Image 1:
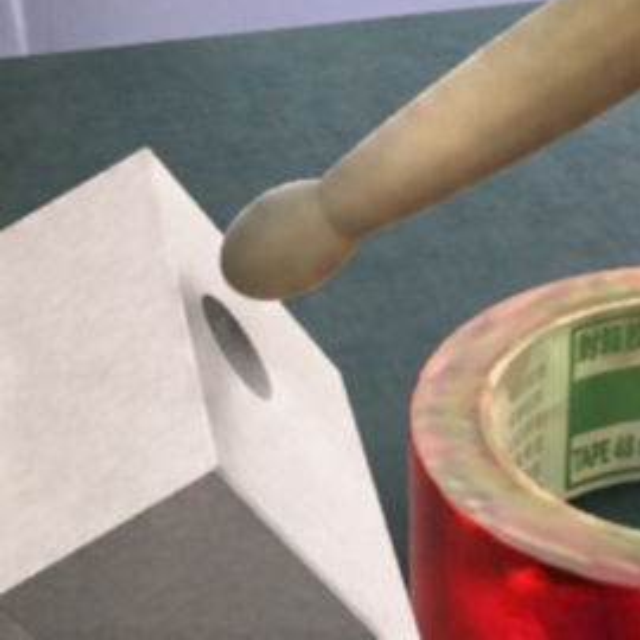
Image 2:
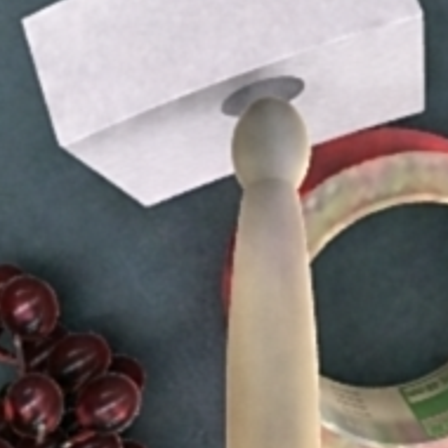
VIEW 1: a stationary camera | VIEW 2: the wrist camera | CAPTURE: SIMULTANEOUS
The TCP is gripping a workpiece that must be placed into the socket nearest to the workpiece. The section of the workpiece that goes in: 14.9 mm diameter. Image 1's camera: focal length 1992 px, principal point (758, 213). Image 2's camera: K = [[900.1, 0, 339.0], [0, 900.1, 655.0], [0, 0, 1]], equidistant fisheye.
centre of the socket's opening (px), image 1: (237, 347)
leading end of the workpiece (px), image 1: (230, 278)
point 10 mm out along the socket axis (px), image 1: (297, 312)
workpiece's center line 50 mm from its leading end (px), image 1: (502, 105)
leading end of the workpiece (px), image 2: (270, 100)
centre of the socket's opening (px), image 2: (262, 96)
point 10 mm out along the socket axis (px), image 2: (277, 137)
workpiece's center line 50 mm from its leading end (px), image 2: (271, 333)
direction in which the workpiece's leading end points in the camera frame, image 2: [-0.02, -1.00, -0.03]
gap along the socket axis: 5 mm
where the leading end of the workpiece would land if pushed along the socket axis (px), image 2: (262, 77)
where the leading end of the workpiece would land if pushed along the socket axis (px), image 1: (198, 297)

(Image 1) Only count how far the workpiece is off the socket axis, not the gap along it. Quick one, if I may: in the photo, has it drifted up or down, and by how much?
Up, 9 mm

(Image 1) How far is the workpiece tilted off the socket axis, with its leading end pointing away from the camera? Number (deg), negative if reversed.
20

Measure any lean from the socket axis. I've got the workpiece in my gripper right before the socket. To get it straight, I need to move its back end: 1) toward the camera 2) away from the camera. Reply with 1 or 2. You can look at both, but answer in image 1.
2

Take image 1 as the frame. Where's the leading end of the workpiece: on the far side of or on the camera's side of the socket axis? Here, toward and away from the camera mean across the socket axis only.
camera's side

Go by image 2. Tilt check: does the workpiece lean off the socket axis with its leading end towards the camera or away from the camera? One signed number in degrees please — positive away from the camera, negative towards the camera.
13
